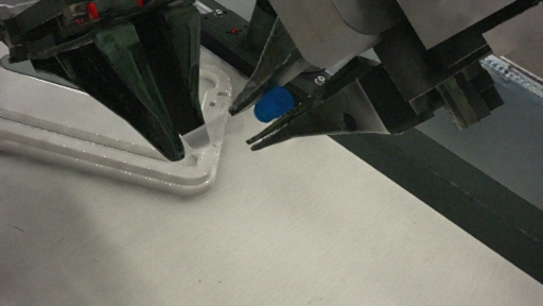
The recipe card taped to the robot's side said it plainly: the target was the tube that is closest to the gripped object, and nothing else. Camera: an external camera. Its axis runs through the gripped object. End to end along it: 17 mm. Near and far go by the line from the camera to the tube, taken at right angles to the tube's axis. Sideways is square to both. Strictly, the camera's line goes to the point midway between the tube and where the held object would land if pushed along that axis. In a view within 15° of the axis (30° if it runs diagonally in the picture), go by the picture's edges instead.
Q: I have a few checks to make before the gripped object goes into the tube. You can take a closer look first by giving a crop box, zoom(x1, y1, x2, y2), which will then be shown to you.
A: zoom(200, 70, 310, 180)
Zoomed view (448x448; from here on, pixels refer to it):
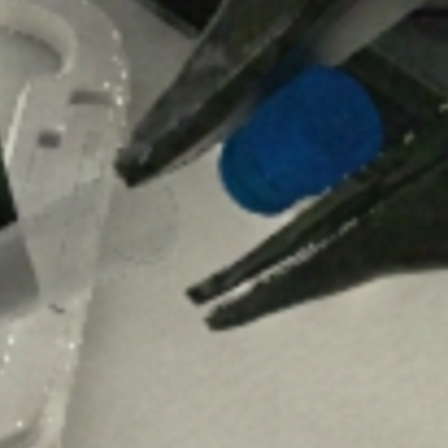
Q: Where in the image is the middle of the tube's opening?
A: [139, 213]
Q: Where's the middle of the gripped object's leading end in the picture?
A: [251, 177]
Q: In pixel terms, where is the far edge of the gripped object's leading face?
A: [281, 163]
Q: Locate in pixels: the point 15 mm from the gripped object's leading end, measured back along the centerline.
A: [328, 124]
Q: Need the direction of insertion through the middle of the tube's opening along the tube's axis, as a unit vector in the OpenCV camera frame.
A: [-0.58, 0.21, 0.79]
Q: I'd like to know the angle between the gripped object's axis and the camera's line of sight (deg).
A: 44°
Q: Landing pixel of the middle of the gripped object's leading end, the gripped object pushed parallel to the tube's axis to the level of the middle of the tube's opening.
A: [179, 211]
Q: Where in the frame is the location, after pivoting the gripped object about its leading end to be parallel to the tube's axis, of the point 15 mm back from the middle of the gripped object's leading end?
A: [327, 142]
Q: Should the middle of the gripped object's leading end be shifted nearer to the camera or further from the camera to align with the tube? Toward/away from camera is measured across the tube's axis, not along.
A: Nearer
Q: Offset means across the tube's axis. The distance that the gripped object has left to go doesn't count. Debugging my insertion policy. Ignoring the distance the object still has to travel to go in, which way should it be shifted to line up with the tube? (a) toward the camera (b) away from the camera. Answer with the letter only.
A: a
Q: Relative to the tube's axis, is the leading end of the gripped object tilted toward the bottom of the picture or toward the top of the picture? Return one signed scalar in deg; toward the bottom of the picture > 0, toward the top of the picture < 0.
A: 7
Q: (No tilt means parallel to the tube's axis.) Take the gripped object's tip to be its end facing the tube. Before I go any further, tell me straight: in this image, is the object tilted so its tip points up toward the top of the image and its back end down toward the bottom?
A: No
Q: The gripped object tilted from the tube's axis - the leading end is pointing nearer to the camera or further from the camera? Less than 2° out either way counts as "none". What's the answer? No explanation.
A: Nearer
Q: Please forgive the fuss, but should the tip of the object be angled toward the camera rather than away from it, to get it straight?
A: No
